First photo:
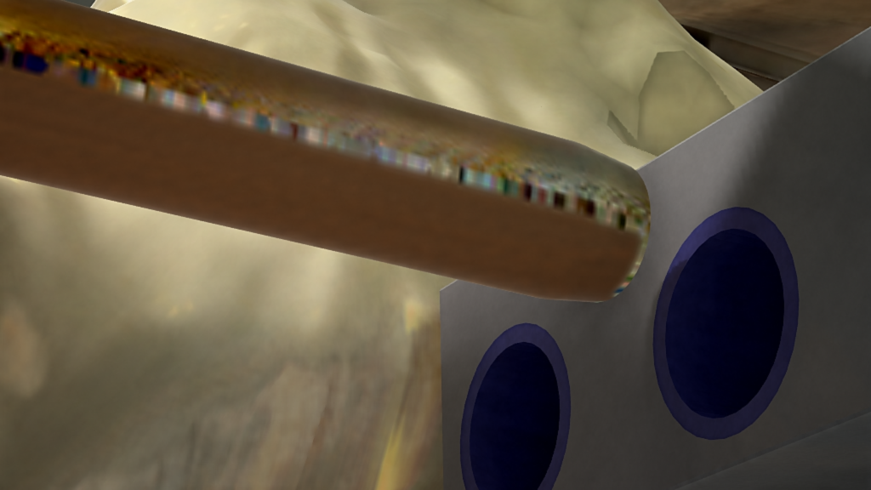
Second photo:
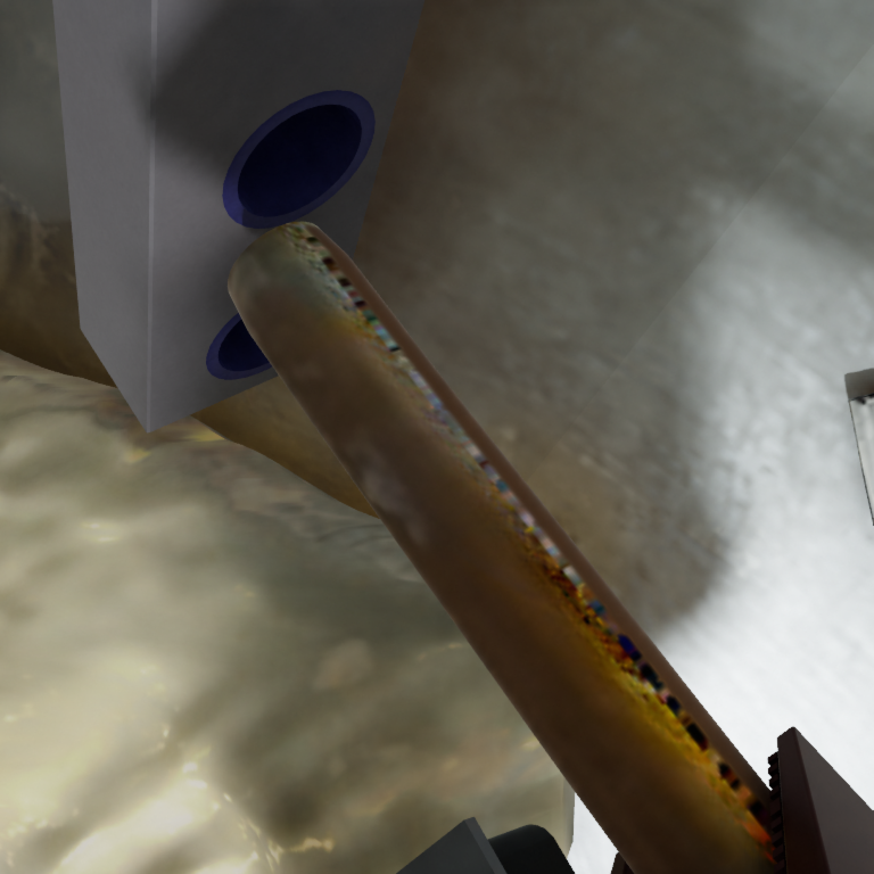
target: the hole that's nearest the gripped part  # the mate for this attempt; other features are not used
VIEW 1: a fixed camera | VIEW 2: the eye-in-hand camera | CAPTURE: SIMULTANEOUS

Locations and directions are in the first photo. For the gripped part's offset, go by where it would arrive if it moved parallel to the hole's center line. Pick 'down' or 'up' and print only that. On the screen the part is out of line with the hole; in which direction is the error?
up
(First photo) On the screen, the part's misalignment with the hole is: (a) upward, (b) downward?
(a) upward
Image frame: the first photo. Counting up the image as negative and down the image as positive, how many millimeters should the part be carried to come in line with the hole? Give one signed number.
+11 mm
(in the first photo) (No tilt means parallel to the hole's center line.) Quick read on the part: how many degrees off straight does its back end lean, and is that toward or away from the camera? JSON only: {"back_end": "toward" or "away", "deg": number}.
{"back_end": "toward", "deg": 3}
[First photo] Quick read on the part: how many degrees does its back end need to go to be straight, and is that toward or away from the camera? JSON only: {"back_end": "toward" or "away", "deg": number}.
{"back_end": "away", "deg": 3}
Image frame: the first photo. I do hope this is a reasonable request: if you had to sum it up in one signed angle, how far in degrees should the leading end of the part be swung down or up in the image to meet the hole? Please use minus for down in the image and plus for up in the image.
+2°
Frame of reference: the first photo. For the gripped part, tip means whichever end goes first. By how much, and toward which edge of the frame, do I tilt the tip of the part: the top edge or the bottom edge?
2° toward the top edge
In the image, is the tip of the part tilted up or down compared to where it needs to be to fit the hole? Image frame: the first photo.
down
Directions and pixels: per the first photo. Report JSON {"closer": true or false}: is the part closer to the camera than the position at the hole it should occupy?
{"closer": false}
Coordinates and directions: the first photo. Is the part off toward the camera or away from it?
away
